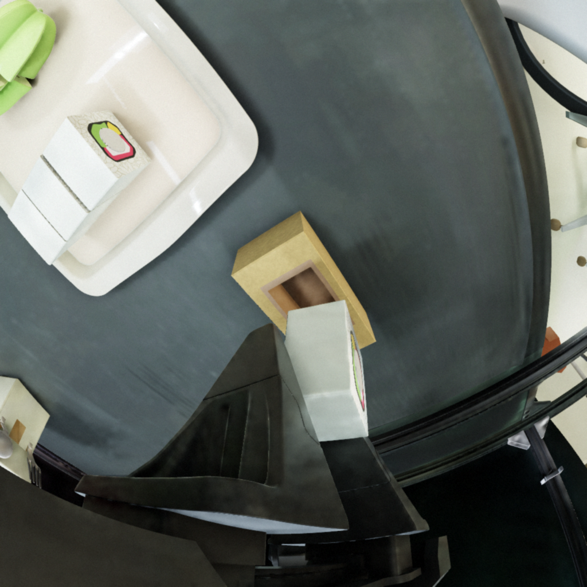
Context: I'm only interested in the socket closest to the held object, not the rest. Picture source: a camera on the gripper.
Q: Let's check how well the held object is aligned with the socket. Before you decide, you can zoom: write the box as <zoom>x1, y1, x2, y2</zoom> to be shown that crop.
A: <zoom>160, 160, 450, 450</zoom>
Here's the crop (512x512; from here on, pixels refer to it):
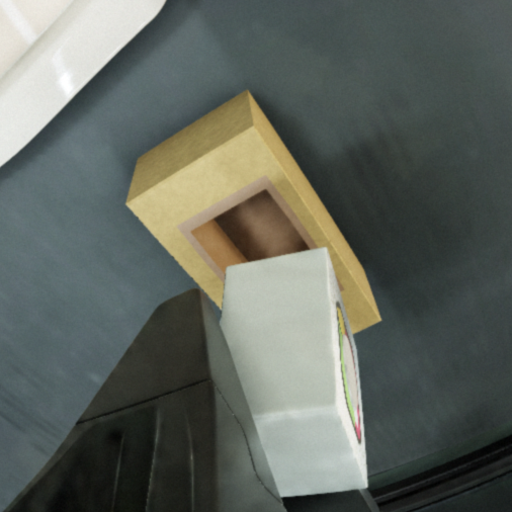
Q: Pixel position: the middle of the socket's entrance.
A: [265, 260]
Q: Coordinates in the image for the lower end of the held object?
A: [297, 311]
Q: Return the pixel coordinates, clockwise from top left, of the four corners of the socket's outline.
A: [188, 232], [267, 187], [334, 285], [264, 319]
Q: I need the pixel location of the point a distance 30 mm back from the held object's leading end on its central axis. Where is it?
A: [299, 428]
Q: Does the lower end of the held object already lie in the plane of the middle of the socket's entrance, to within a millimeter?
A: no
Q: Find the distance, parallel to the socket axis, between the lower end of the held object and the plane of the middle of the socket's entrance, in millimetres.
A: 34 mm
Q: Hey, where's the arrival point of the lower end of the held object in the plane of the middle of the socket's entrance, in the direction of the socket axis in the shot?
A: [282, 228]
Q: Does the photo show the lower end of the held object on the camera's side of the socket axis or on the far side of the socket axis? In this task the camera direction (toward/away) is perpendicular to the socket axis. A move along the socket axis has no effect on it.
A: camera's side
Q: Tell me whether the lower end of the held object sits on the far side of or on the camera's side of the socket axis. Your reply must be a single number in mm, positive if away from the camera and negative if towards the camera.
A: -10
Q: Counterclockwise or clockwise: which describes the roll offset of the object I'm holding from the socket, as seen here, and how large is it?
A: Clockwise, 14°.
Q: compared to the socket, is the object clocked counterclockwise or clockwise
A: clockwise
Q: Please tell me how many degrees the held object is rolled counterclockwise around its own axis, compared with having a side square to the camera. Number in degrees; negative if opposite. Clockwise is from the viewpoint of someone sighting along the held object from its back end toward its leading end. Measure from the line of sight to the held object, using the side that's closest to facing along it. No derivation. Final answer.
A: 13
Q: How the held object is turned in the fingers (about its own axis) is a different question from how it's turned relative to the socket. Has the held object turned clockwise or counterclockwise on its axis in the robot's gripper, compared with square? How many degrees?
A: clockwise, 15°
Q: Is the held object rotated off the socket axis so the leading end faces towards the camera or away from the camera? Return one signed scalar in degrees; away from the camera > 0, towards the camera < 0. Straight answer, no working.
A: -6
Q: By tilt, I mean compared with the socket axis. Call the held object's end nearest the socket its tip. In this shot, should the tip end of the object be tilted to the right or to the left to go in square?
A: It should be tilted to the left.
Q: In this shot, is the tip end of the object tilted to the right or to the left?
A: It's tilted to the right.
